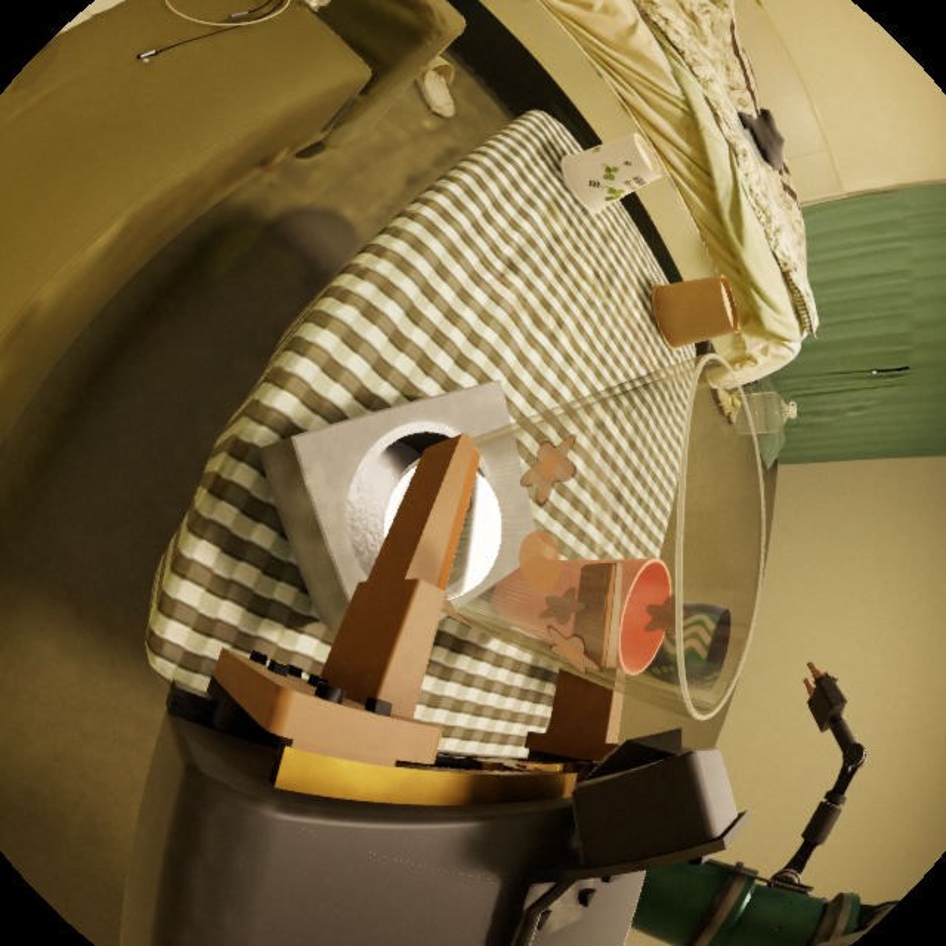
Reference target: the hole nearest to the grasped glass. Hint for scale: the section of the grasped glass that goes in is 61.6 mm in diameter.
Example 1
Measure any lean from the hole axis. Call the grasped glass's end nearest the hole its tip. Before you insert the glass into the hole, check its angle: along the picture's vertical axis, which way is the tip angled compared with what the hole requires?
Down

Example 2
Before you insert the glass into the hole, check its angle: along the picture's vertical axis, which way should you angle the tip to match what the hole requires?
Up

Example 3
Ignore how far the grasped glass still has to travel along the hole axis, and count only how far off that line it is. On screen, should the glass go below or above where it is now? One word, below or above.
above

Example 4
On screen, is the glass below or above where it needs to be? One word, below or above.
below

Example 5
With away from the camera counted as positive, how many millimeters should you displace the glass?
5.0 mm

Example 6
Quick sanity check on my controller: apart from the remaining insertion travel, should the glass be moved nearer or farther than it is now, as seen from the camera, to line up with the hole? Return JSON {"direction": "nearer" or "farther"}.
{"direction": "farther"}
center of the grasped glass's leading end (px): (445, 528)
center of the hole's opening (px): (431, 513)
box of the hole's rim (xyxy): [356, 431, 490, 592]
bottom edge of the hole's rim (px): (421, 593)
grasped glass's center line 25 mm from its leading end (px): (495, 531)
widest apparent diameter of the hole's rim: 161 px
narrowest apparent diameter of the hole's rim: 133 px
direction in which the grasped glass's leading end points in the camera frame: [-0.66, 0.06, 0.75]
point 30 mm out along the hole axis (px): (482, 518)
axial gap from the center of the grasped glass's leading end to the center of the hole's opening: 17.0 mm
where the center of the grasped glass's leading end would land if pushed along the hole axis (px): (419, 524)
